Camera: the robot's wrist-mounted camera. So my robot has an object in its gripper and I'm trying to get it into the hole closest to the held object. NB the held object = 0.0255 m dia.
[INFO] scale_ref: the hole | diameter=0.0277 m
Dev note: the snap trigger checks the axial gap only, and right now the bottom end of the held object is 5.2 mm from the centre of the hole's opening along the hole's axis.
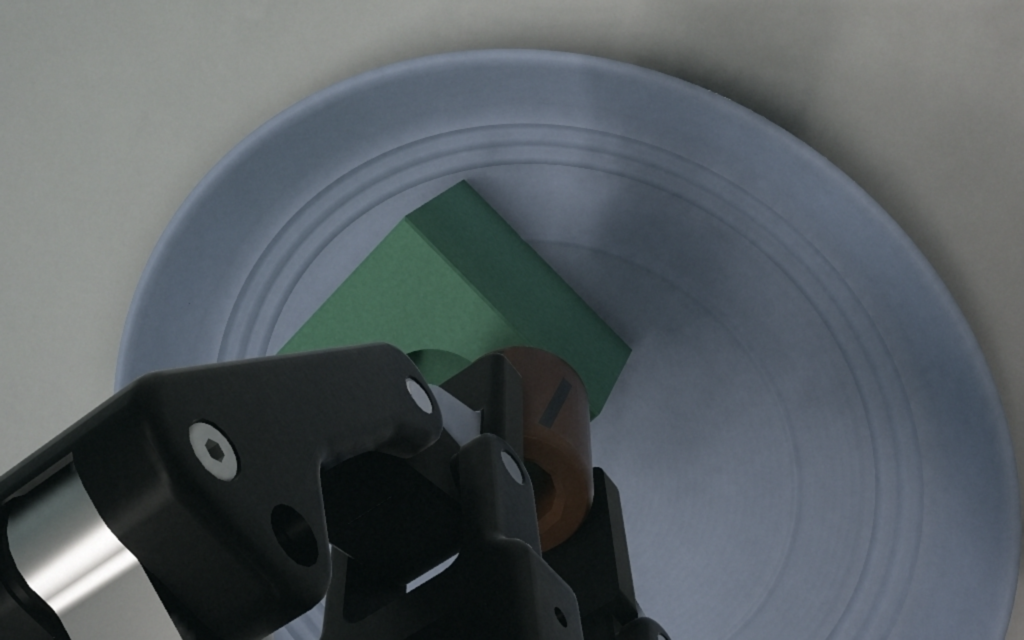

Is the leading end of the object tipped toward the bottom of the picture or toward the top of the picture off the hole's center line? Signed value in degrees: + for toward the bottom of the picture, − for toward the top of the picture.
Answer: -7.0

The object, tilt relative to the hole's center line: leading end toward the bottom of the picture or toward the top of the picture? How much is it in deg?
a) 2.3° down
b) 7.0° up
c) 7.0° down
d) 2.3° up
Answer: b

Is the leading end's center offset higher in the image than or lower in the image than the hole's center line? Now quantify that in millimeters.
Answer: 6.9 mm higher
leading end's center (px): (520,401)
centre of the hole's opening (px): (438,414)
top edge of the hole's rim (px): (437,349)
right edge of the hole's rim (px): (505,422)
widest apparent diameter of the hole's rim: 139 px
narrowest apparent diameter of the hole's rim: 120 px
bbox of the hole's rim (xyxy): [374, 348, 505, 478]
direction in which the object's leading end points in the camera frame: [0.03, -0.43, 0.90]
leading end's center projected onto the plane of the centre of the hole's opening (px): (527,391)
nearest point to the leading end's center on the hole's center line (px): (429,424)
